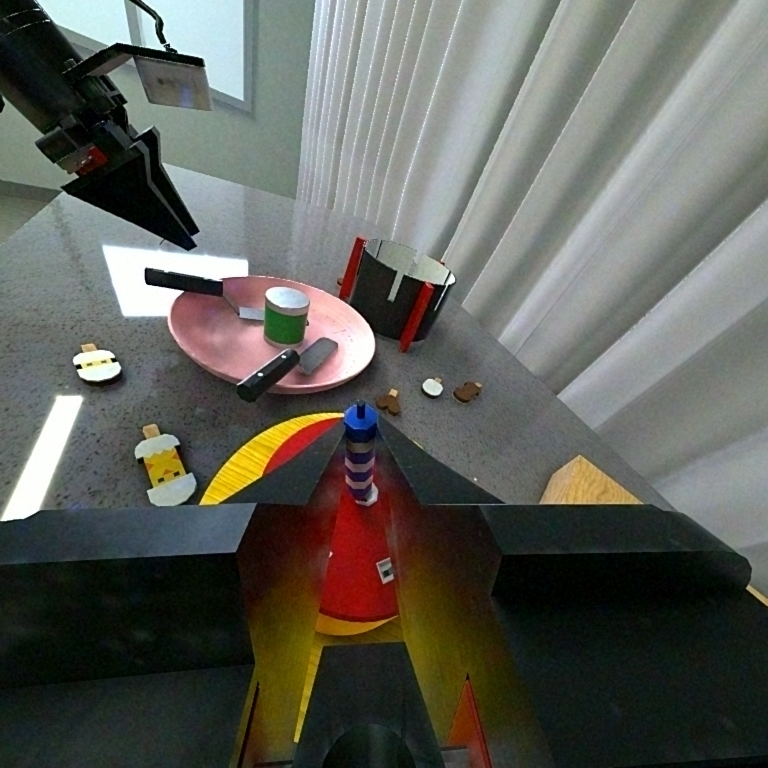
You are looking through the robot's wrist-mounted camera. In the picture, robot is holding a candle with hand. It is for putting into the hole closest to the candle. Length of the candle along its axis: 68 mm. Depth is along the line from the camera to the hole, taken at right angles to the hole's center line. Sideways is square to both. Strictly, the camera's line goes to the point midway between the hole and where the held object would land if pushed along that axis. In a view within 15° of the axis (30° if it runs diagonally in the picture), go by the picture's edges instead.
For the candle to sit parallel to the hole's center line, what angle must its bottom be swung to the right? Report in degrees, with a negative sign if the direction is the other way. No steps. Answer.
-13
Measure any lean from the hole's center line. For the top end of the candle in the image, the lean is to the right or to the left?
left
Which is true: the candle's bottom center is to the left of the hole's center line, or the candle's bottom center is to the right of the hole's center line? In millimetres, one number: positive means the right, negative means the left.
-2
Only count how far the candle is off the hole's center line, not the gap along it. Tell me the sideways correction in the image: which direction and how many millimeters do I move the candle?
Right, 2 mm
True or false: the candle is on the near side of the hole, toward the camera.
True
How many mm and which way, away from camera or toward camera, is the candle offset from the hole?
5 mm toward the camera.
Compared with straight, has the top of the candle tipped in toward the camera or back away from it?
It has tipped 7 degrees in toward the camera.
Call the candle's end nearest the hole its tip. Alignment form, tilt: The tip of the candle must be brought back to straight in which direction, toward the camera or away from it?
The tip must be brought back 7° toward the camera.
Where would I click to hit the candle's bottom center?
[358, 495]
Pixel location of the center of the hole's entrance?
[364, 491]
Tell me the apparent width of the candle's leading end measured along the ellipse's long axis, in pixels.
13
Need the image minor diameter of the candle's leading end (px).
12
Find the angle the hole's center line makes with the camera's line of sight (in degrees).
31
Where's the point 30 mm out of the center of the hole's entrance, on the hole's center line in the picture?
[383, 460]
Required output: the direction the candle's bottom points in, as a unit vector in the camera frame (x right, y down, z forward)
[-0.07, 0.74, 0.67]
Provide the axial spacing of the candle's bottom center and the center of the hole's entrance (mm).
2
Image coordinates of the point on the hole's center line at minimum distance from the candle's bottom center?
[365, 490]
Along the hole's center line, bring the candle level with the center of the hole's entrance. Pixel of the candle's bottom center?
[357, 497]
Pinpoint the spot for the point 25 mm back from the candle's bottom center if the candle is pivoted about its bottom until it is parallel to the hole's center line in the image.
[373, 470]
